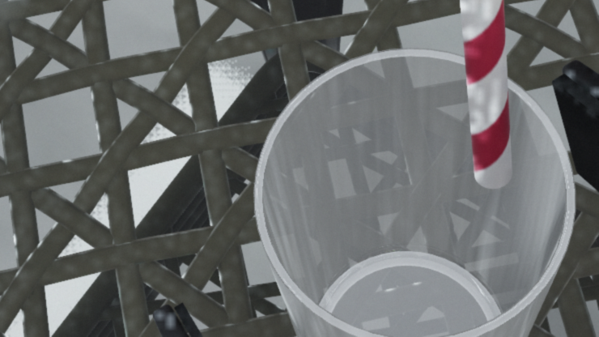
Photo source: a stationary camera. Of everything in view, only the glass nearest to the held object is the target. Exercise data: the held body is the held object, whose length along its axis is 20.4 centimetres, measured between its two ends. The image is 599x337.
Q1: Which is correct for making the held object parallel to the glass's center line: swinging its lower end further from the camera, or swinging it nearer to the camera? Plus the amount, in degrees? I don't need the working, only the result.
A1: 15.1° further
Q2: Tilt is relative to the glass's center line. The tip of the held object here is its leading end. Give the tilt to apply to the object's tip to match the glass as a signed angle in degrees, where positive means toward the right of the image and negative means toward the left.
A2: -6.8°
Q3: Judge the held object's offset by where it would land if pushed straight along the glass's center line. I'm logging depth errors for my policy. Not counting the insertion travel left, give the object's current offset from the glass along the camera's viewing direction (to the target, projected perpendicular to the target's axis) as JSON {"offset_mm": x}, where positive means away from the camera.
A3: {"offset_mm": 3.6}
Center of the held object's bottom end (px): [493, 173]
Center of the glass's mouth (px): [411, 189]
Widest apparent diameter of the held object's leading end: 37 px
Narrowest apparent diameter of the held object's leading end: 29 px
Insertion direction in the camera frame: [0.15, 0.40, 0.90]
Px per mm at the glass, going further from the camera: 5.2
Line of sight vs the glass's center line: 20.0°
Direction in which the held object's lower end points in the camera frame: [0.21, 0.63, 0.75]
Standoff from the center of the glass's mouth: 3.0 mm
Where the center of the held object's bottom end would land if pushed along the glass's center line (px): [492, 179]
